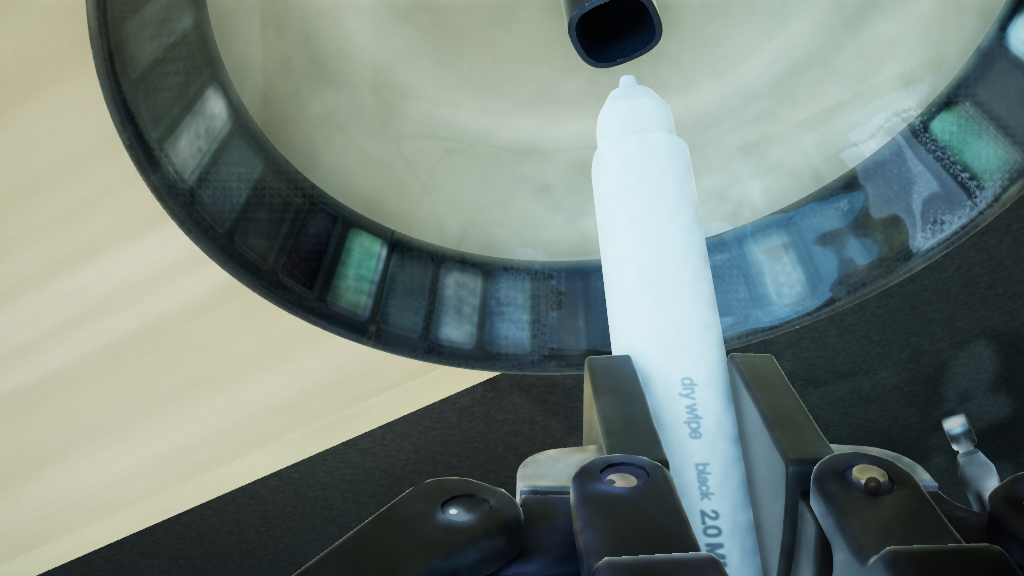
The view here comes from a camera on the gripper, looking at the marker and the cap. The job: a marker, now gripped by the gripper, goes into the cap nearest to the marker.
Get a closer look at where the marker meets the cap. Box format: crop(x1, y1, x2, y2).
crop(530, 0, 780, 250)
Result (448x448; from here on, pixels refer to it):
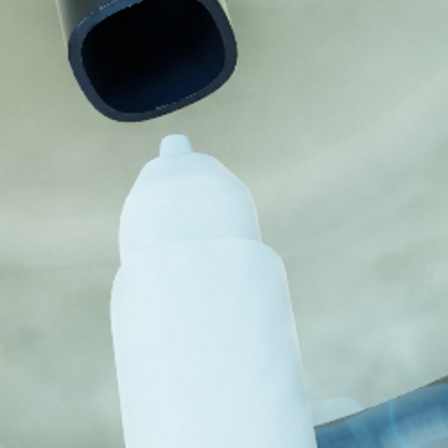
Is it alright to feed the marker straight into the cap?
No. Tilt the marker's back end 4° right and 2° away from the camera, pivoting on its leading end. Move the marker 8.3 mm toward the camera. Then guide it straight in.
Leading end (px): (174, 141)
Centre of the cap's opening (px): (153, 54)
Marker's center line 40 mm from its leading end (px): (213, 408)
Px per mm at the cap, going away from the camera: 7.0
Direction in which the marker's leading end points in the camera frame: [-0.03, -0.78, 0.62]
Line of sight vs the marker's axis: 41°
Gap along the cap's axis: 5.3 mm
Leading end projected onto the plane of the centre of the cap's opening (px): (165, 110)
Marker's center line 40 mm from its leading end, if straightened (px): (246, 410)
